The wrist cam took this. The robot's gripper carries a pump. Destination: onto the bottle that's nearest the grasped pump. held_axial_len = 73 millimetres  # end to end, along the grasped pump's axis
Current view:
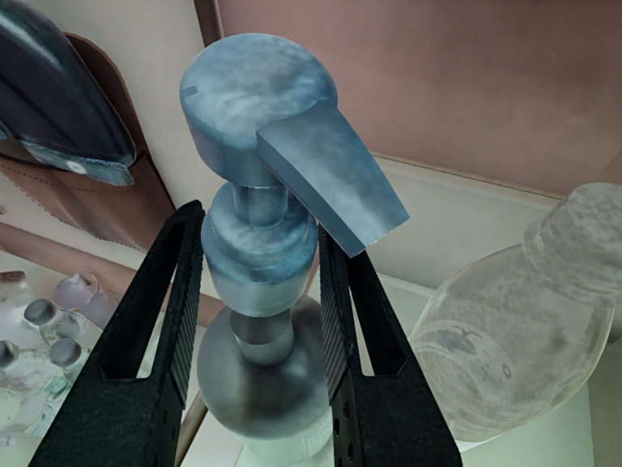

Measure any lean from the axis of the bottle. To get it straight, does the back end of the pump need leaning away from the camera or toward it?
Away from the camera
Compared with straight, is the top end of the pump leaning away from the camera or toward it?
Toward
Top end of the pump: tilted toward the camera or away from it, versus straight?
Toward
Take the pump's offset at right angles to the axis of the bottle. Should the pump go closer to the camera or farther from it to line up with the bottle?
Farther
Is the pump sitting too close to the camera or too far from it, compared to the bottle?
Too close
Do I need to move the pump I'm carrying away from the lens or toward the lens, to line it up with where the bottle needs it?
I need to move it away from the lens.
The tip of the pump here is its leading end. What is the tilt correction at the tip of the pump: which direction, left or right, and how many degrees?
Right, 5°
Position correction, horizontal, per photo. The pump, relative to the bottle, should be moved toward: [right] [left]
Left
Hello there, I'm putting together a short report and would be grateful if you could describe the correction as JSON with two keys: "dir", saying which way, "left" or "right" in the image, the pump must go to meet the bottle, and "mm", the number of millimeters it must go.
{"dir": "left", "mm": 4.0}
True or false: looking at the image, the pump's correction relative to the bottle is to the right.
False
